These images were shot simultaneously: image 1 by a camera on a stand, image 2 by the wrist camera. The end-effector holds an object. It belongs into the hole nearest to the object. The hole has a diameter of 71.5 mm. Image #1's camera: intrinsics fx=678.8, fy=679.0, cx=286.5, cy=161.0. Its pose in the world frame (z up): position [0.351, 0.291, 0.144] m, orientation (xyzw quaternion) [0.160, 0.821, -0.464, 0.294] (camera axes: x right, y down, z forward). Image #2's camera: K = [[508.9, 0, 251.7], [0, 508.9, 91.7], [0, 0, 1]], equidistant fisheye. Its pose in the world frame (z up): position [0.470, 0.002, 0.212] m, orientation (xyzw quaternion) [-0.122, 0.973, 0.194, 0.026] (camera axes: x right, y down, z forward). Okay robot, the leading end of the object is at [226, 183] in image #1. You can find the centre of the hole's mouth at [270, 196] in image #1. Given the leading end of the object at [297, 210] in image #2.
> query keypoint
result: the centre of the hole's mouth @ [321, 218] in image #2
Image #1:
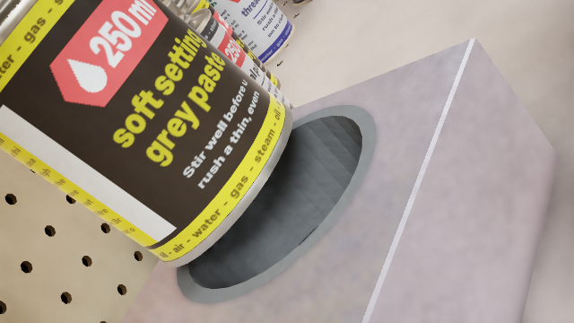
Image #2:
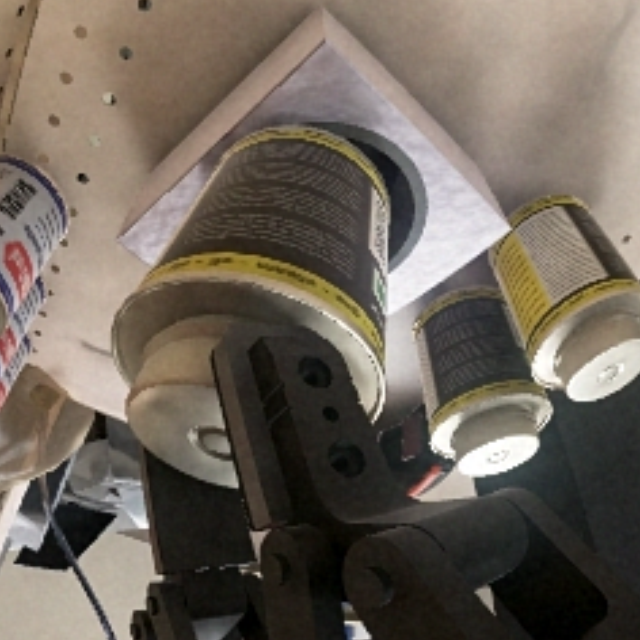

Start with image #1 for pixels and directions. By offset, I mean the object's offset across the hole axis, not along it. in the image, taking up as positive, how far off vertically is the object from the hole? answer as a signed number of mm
-7.2 mm
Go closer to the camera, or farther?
Closer.
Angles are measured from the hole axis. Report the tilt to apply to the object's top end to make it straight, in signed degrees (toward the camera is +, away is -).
+5°
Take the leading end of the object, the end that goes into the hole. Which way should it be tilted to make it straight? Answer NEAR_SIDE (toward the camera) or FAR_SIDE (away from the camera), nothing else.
FAR_SIDE
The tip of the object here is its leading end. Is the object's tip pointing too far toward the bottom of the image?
No
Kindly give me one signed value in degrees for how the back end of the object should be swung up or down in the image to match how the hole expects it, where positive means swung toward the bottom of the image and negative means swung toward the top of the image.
-7°
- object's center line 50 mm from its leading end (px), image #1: [101, 88]
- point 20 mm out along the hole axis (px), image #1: [229, 154]
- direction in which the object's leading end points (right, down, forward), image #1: [0.74, 0.59, 0.33]
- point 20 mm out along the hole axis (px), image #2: [322, 252]
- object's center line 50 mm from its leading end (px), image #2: [268, 303]
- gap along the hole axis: 9.4 mm
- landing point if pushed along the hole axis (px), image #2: [297, 195]
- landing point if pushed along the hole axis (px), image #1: [244, 201]
